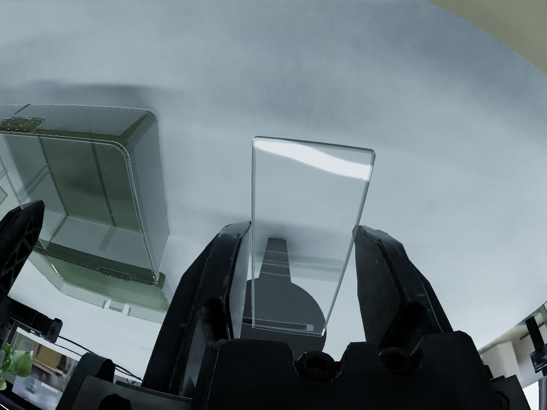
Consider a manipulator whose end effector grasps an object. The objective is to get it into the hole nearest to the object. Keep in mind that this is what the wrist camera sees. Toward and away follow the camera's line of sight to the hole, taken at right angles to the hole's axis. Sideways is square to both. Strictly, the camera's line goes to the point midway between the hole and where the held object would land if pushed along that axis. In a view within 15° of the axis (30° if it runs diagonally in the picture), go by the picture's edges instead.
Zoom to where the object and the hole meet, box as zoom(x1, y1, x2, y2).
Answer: zoom(200, 130, 480, 410)
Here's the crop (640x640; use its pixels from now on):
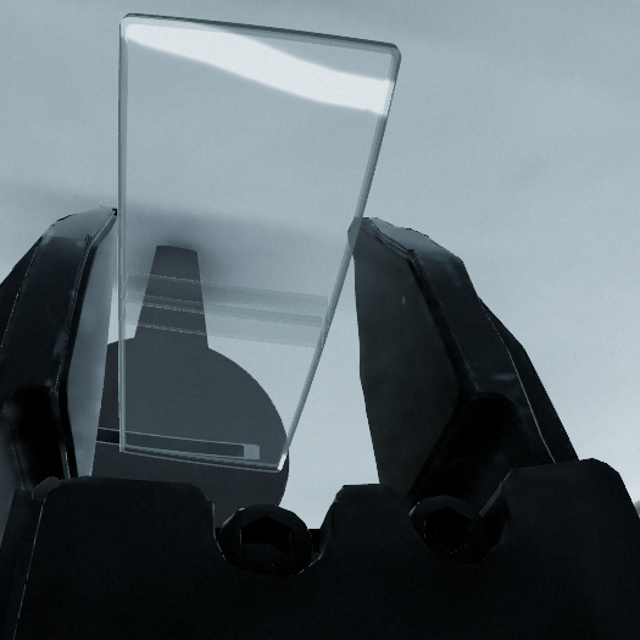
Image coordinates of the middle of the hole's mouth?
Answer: (166,443)
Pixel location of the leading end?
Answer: (200,461)
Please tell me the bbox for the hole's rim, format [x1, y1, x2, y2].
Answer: [84, 426, 244, 457]
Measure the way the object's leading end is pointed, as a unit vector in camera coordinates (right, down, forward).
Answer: [-0.05, 0.84, 0.54]
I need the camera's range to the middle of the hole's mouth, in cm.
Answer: 16.7 cm
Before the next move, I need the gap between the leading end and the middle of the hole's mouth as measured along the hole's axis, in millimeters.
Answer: 5.1 mm
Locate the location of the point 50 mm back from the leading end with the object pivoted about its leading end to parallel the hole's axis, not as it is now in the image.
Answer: (259,363)
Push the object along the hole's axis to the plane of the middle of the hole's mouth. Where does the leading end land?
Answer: (196,467)
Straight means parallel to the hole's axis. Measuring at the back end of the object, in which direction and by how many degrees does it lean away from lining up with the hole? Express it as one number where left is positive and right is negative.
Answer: +10.7°
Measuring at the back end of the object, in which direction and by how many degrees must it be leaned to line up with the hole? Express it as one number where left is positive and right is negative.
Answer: -10.7°
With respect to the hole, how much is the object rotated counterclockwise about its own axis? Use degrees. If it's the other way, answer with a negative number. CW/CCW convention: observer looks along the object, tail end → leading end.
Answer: -6.6
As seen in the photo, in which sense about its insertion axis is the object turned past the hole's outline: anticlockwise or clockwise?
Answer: clockwise
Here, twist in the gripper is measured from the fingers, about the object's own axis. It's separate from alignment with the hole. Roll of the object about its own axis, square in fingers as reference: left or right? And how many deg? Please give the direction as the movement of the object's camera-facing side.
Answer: Left, 5.1°
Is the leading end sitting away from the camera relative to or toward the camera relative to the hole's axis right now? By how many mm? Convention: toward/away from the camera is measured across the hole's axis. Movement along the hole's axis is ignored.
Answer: Toward, 2.3 mm
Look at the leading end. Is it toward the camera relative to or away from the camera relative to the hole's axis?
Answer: Toward
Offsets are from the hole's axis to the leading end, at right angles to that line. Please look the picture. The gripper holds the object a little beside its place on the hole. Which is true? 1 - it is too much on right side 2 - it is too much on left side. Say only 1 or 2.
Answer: 1
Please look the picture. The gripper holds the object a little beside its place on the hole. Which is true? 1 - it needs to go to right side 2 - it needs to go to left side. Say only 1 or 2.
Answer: 2
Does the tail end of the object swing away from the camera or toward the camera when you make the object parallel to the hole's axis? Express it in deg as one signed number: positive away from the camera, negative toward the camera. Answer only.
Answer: -5.4
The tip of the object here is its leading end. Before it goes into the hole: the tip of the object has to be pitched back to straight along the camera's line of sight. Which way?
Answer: Away from the lens
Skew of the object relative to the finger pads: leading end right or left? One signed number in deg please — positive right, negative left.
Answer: -0.6
